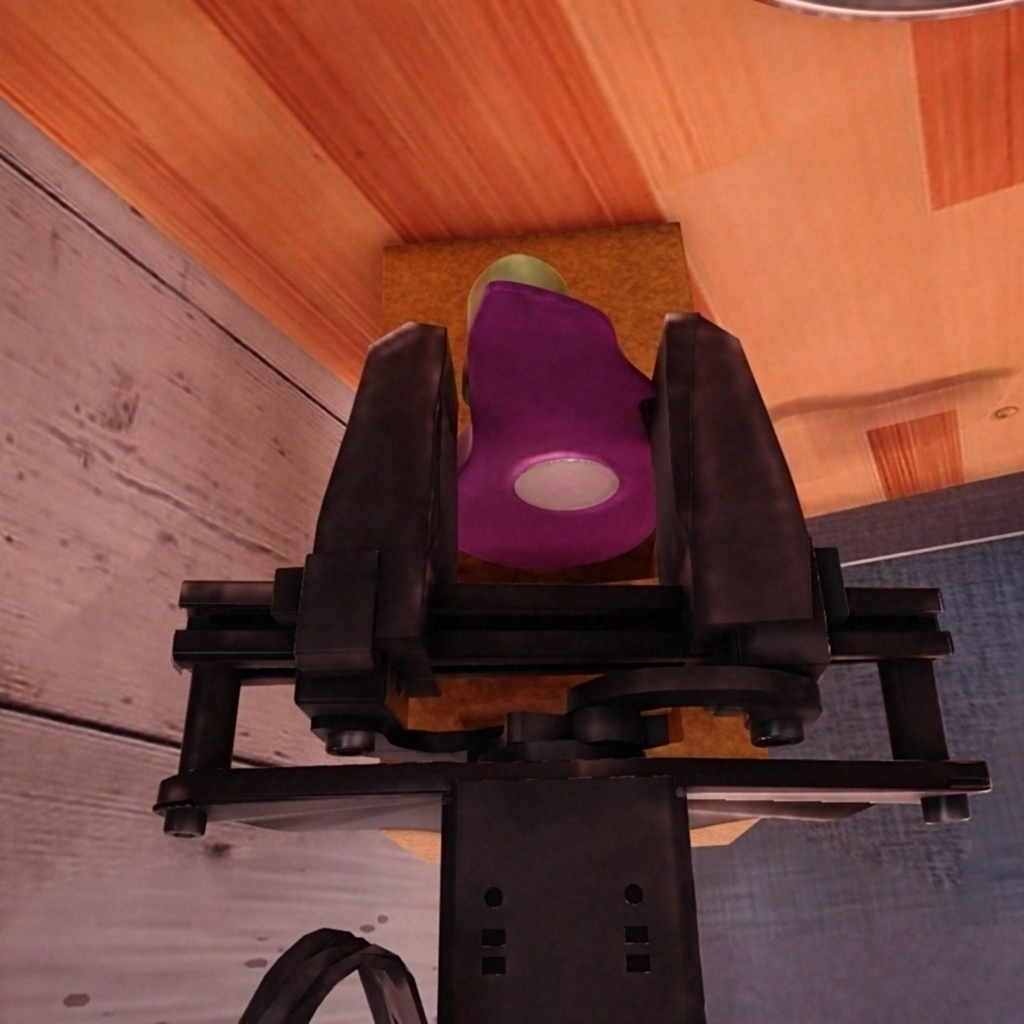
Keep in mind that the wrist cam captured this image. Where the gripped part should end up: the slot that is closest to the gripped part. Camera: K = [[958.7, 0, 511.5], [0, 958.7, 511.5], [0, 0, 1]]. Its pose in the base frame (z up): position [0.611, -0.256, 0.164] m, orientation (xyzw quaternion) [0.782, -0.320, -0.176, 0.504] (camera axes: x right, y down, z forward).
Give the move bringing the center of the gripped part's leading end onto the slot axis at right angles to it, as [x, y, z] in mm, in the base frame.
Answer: [0.6, -0.5, 2.2]

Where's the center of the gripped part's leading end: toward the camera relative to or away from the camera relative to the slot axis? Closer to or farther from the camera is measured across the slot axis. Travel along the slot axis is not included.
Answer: away

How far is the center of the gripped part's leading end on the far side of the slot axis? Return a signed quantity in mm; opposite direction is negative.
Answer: 2.2

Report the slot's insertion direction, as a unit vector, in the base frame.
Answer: [-0.63, -0.77, 0.00]

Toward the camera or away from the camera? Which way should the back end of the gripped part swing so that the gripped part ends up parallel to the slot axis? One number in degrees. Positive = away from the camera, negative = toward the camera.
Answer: -1

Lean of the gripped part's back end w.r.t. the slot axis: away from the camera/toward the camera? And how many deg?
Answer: 1° away

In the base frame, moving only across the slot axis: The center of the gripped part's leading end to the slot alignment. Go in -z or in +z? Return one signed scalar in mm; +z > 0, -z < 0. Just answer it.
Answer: 2.2

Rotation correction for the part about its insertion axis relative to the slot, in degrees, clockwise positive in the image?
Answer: -2

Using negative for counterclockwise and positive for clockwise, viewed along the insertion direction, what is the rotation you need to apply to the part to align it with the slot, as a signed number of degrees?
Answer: -2°

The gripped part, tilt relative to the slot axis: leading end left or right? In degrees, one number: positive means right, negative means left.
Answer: 1

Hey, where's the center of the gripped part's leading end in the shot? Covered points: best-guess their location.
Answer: (550, 550)

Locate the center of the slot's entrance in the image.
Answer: (554, 563)

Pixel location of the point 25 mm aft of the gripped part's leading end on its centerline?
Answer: (545, 495)

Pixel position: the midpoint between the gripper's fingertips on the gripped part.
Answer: (552, 364)

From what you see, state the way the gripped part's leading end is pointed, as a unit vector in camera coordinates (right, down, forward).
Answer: [0.08, 0.44, 0.89]

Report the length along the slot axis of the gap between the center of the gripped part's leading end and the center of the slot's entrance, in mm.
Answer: 1.6

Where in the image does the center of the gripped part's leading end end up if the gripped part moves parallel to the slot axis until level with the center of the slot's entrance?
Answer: (550, 553)

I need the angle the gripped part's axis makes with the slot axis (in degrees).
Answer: 1
